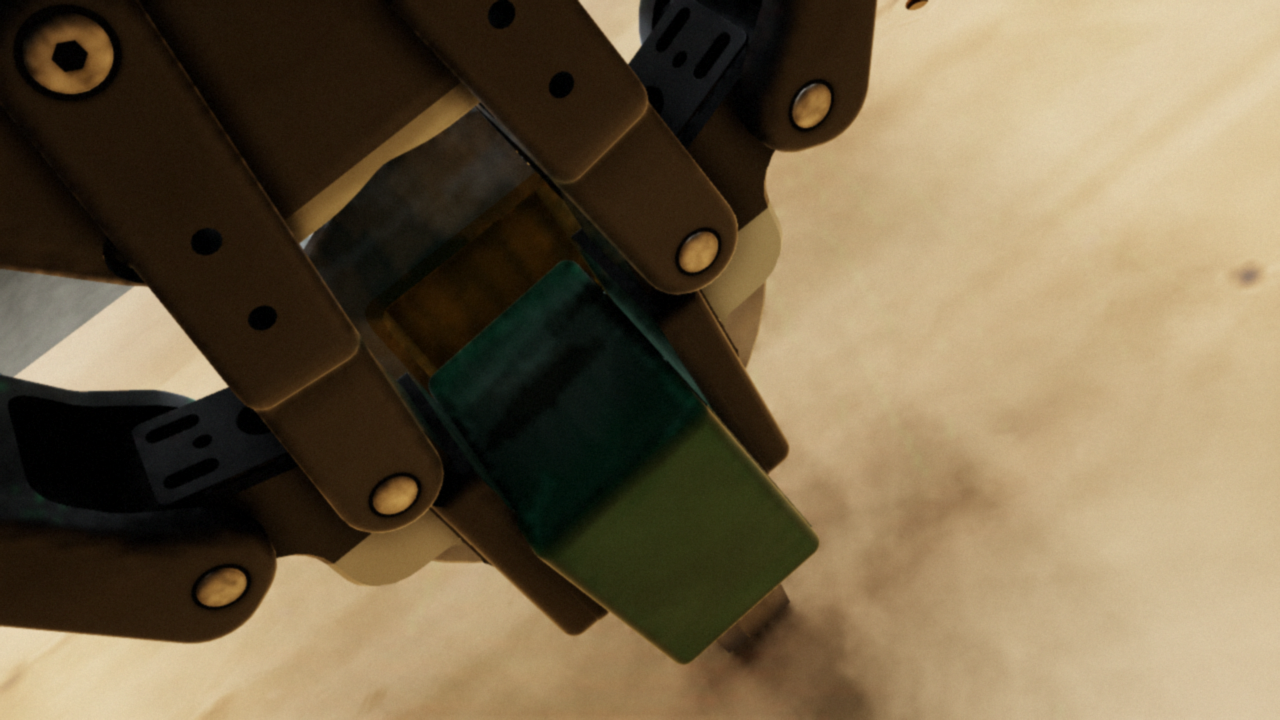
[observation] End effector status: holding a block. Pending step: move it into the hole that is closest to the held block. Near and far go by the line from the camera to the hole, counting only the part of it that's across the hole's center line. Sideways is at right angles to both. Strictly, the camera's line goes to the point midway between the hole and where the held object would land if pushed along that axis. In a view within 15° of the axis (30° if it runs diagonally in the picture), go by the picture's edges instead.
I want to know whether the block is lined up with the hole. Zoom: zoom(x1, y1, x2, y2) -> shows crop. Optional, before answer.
zoom(140, 20, 840, 720)
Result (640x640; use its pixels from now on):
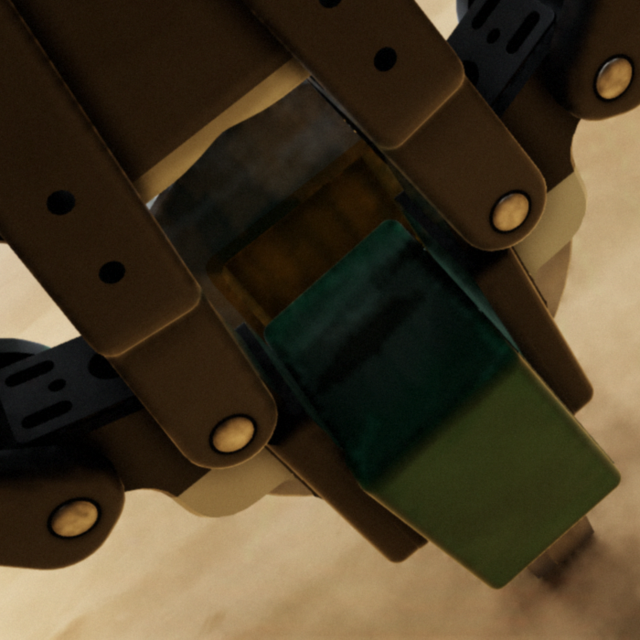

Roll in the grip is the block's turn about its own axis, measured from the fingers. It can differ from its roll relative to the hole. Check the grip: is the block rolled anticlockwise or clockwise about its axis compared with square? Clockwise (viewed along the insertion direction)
Anticlockwise

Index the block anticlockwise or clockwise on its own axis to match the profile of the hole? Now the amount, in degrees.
Clockwise, 5°

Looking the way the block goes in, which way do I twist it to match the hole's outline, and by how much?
Clockwise, 5°

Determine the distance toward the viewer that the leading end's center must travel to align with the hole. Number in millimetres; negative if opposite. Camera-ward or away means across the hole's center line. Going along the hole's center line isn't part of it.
6.0

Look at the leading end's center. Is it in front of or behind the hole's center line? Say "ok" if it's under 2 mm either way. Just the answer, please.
Behind

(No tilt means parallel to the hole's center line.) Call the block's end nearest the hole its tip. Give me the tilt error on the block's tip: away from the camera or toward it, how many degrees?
Toward the camera, 5°

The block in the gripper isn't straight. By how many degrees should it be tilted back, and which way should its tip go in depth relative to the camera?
5°, tip away from the camera

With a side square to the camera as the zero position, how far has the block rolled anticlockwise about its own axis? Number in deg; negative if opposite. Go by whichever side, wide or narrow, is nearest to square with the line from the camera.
5
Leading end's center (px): (389, 336)
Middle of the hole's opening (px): (366, 299)
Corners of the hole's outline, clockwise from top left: (215, 270), (374, 145), (494, 323), (360, 432)
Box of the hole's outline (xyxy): [215, 145, 494, 432]
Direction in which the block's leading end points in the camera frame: [-0.48, -0.54, 0.69]
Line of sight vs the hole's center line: 38°
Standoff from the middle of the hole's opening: 3.2 mm
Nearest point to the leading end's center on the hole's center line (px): (375, 309)
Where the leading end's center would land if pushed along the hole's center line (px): (381, 326)
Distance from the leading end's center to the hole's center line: 6.1 mm
